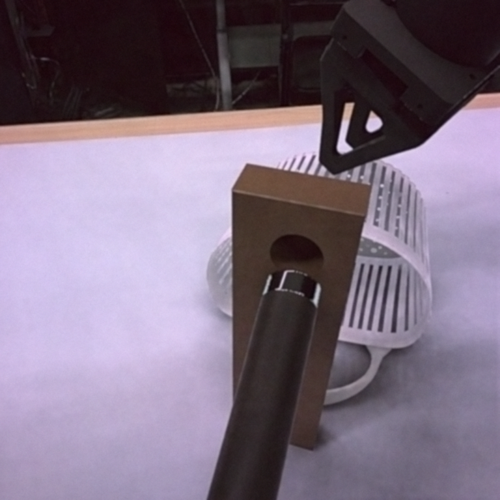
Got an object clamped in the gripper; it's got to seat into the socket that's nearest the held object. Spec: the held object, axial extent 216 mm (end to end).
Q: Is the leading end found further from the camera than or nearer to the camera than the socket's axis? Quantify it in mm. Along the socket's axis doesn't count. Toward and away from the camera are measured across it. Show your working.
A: Leading end at [294, 281], socket at [296, 256]
Gap along the axis ≈ 13.7 mm
Pushed straight in, it lands at [302, 256]
Its miss has a component of 2.4 px nearer to the camera
Scale that way ≈ 2.03 px/mm
Offset = 2.4 / 2.03 = 1.2 mm
=> 1.2 mm nearer
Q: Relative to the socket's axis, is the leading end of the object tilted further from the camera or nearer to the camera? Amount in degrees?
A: 16° nearer
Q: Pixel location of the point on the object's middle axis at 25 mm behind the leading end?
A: [278, 348]
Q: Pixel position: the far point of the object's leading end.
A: [290, 293]
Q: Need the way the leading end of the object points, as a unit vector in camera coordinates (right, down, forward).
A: [0.26, -0.82, 0.52]
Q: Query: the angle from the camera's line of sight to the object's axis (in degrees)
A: 61
